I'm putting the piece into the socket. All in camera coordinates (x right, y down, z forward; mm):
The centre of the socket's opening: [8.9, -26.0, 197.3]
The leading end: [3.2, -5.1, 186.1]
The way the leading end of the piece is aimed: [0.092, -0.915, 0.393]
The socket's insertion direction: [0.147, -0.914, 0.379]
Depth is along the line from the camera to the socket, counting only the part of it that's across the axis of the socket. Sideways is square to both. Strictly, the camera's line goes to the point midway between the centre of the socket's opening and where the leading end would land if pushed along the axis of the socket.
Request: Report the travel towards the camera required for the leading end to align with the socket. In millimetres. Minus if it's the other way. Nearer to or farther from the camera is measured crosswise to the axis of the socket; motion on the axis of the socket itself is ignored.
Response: -2.2
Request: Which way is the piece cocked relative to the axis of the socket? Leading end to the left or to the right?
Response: left
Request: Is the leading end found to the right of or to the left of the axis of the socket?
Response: left
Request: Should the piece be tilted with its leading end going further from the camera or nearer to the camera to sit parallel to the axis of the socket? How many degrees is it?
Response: 1° nearer
